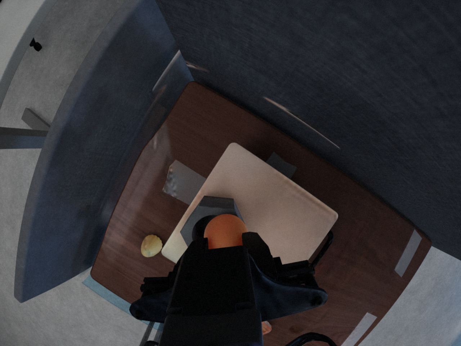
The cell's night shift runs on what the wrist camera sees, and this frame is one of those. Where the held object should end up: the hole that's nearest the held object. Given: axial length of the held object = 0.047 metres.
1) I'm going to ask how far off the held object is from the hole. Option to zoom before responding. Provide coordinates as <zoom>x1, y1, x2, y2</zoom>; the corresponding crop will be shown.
<zoom>170, 180, 290, 300</zoom>
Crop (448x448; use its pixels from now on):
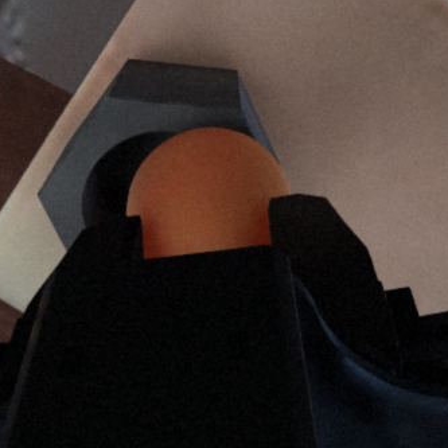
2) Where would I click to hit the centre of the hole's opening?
[164, 210]
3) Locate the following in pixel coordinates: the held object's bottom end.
[211, 205]
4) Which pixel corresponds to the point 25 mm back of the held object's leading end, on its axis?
[211, 248]
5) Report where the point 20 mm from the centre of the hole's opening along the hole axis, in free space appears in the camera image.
[158, 245]
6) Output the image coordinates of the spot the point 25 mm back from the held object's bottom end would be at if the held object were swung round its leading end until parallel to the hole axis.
[210, 248]
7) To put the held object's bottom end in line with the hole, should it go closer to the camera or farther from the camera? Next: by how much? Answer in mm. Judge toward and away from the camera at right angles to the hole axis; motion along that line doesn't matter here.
farther, 3 mm
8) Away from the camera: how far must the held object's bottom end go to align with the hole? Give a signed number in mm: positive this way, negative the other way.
3
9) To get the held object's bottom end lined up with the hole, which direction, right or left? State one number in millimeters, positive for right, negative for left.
-10
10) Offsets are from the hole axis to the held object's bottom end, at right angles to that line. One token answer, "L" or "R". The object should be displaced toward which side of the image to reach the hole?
L
